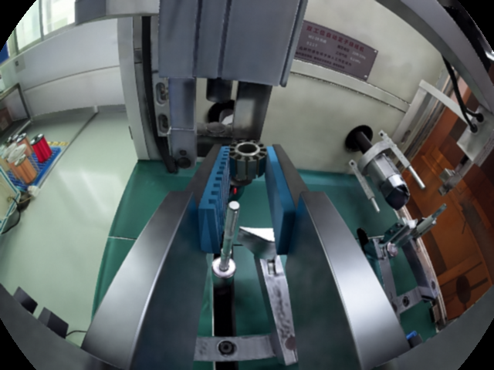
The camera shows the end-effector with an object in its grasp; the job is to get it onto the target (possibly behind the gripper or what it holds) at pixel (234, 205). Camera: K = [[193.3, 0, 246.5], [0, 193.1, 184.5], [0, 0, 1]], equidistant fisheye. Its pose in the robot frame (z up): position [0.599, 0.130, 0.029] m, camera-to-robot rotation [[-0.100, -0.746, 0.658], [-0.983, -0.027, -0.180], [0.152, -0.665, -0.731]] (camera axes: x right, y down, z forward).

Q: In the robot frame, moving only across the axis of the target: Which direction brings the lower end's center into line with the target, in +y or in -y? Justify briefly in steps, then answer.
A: Move right ≈ -3.0 mm, along [-0.22, -0.98, 0.00]
Move away from the camera ≈ 1.9 mm, along [0.98, -0.22, 0.00]
y: -3.0 × -0.98 + 1.9 × -0.22 = 2.5 mm
=> +y
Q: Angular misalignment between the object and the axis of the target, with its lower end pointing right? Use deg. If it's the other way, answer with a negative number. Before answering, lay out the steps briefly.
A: Lower end at [247, 168]
10 mm back along its center line: [247, 150]
If it were straight, that would be at [250, 152]
The difference has a component of 3.7 px left
At about 2.35 px/mm, that's 3.7 / 2.35 = 1.6 mm
Its top leans asin(1.6 / 10) = 9° that way, so its lower end points right
=> 9
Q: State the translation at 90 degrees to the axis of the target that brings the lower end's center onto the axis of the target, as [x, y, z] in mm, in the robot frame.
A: [2.5, 2.5, 0.0]
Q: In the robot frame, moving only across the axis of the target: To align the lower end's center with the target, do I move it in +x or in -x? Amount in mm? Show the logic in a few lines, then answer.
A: Move right ≈ -3.0 mm, along [-0.22, -0.98, 0.00]
Move away from the camera ≈ 1.9 mm, along [0.98, -0.22, 0.00]
x: -3.0 × -0.22 + 1.9 × 0.98 = 2.5 mm
=> +x, 2.5 mm
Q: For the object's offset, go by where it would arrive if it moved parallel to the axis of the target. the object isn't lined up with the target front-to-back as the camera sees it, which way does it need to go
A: back, away from the camera
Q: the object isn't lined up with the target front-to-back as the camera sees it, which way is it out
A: forward, toward the camera
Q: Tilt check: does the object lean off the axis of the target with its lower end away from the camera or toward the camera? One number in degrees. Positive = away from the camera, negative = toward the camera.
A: -4
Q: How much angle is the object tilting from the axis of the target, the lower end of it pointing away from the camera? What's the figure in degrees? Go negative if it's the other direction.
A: -4
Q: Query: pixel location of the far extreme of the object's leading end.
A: [249, 158]
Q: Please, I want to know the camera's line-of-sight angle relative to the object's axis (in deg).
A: 52°
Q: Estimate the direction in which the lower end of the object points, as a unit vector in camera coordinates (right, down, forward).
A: [0.00, 0.73, 0.68]
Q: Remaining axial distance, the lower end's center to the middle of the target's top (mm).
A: 31.7 mm
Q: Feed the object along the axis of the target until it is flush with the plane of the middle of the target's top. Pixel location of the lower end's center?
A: [238, 208]
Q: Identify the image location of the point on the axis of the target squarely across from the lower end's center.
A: [241, 165]
